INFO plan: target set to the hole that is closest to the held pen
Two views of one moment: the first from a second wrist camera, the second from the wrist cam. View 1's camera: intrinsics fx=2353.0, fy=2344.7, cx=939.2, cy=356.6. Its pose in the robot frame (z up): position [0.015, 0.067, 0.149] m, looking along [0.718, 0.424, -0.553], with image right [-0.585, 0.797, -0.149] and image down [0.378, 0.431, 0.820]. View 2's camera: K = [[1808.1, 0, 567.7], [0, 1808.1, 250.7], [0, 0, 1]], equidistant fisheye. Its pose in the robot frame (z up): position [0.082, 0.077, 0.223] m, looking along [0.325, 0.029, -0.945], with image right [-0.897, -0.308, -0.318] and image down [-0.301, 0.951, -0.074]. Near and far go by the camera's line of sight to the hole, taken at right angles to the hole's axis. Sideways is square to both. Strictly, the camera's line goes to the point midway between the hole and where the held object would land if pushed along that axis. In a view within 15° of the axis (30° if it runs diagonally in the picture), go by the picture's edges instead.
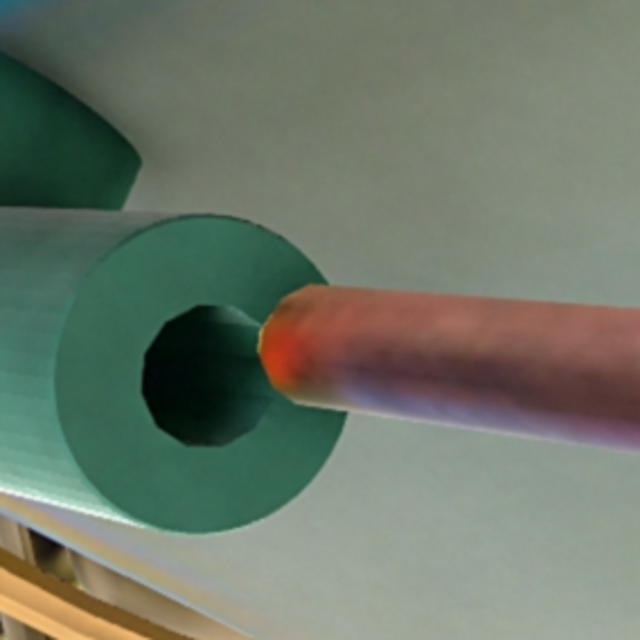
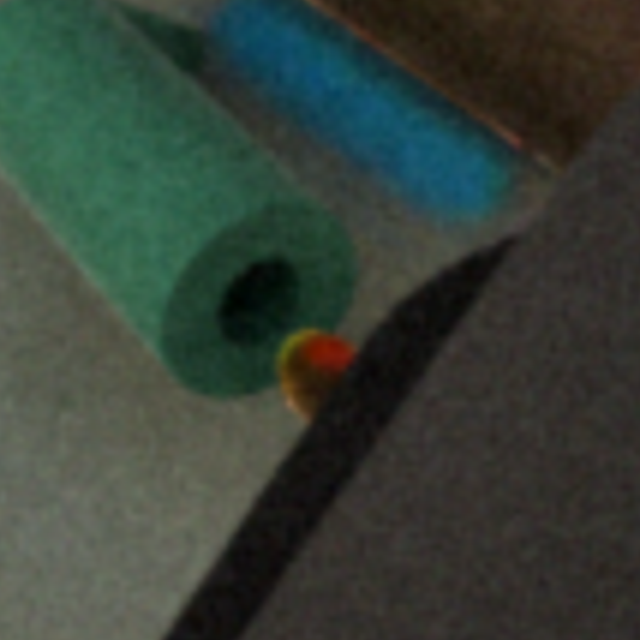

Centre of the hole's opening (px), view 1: (210, 376)
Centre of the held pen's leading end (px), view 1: (292, 342)
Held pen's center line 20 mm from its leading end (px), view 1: (450, 360)
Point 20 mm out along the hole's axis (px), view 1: (355, 396)
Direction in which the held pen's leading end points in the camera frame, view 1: [-0.70, -0.06, 0.71]
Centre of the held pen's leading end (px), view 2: (301, 353)
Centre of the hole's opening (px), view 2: (261, 303)
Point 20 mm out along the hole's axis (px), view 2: (372, 417)
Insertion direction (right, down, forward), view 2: [-0.61, -0.50, 0.61]
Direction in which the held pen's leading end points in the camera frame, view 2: [-0.61, -0.51, 0.60]
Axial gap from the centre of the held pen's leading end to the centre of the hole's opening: 4.1 mm
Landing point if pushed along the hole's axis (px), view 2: (280, 331)
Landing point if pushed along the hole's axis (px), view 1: (264, 339)
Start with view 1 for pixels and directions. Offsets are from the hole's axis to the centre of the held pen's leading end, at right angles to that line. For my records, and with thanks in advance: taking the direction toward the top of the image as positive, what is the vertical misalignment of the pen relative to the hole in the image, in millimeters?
+3.1 mm
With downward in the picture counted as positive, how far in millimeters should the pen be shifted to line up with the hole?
+3.1 mm
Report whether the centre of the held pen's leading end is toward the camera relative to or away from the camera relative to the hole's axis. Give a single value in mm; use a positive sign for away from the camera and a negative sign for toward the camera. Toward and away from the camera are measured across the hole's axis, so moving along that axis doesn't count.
3.7
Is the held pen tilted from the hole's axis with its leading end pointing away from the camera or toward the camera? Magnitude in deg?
Toward, 1°
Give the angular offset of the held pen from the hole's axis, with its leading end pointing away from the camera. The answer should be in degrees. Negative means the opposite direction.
-1
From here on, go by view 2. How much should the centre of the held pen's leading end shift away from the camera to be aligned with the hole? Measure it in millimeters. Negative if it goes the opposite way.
-4.8
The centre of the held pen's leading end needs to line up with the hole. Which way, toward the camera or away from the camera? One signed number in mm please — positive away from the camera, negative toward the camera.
-4.8
